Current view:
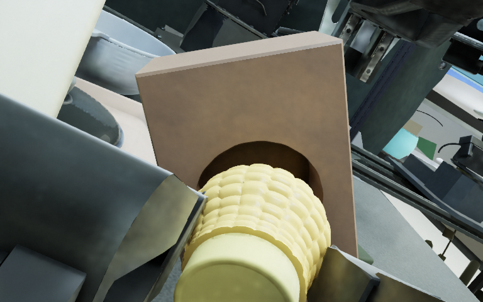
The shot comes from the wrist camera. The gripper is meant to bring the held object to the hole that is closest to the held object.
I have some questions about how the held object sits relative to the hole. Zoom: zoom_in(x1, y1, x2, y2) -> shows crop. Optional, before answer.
zoom_in(100, 42, 360, 302)
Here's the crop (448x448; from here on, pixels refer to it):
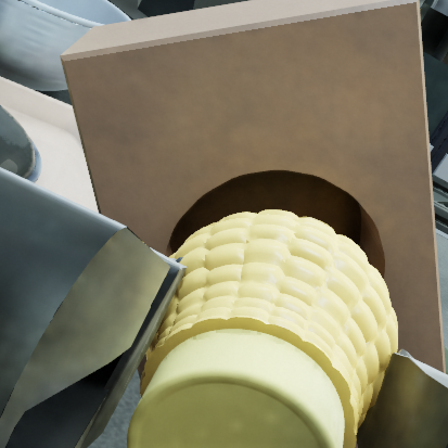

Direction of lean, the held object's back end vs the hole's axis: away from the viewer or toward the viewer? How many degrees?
toward, 3°

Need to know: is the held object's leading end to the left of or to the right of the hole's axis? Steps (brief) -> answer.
Leading end at (275, 314), hole at (274, 276)
Gap along the axis ≈ 13.7 mm
Pushed straight in, it lands at (268, 276)
Its miss has a component of 5.8 px to the left
Scale that way ≈ 5.46 px/mm
Offset = 5.8 / 5.46 = 1.1 mm
Final answer: left

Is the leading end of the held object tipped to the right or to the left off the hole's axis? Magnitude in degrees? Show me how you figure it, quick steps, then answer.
Leading end at (275, 314)
30 mm back along its center line: (239, 431)
If it were straight, that would be at (295, 435)
The difference has a component of 54.7 px to the left
At about 7.92 px/mm, that's 54.7 / 7.92 = 6.9 mm
Its back end leans asin(6.9 / 30) = 13° that way, so its leading end points to the right
Final answer: right, 13°
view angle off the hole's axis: 27°
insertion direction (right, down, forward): [-0.05, -0.34, 0.94]
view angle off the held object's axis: 31°
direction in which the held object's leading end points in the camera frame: [0.19, -0.33, 0.93]
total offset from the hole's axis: 1.1 mm
